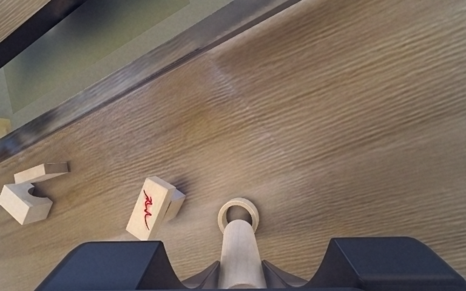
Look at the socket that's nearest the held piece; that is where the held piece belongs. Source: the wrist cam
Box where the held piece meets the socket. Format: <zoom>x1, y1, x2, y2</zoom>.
<zoom>130, 151, 270, 291</zoom>
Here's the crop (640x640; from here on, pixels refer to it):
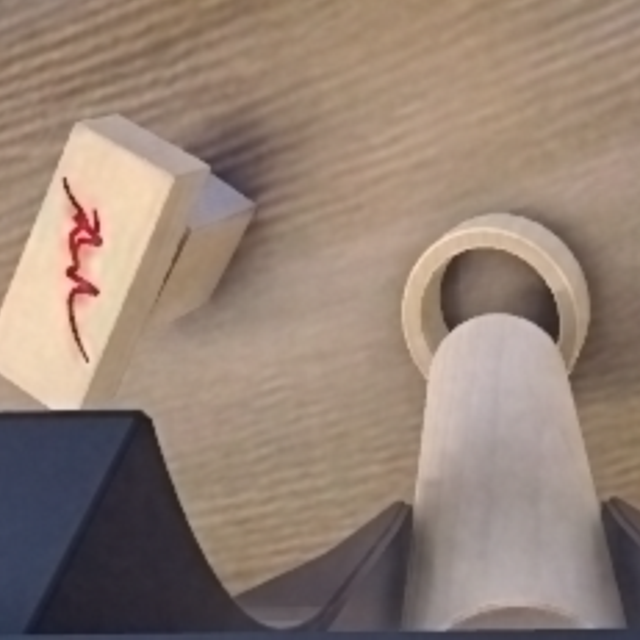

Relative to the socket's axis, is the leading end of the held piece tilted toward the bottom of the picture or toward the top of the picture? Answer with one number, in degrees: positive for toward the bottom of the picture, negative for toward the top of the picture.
-2

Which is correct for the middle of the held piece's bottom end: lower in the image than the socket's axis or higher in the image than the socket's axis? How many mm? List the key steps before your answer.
Leading end at (497, 382), socket at (487, 320)
Gap along the axis ≈ 9.4 mm
Pushed straight in, it lands at (507, 366)
Its miss has a component of 43.8 px toward the bottom of the picture
Scale that way ≈ 4.48 px/mm
Offset = 43.8 / 4.48 = 9.8 mm
Answer: 9.8 mm lower

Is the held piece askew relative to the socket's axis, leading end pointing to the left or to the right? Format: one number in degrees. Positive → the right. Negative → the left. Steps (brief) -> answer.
Leading end at (497, 382)
50 mm back along its center line: (505, 521)
If it were straight, that would be at (423, 503)
The difference has a component of 79.9 px to the right
At about 6.0 px/mm, that's 79.9 / 6.0 = 13.3 mm
Its rear end leans asin(13.3 / 50) = 15° that way, so its leading end points to the left
Answer: -15
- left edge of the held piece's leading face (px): (428, 383)
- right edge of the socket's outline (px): (561, 327)
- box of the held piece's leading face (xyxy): [428, 313, 567, 452]
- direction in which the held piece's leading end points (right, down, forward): [0.00, 0.00, 1.00]
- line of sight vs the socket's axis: 23 deg
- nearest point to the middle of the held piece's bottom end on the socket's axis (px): (476, 334)
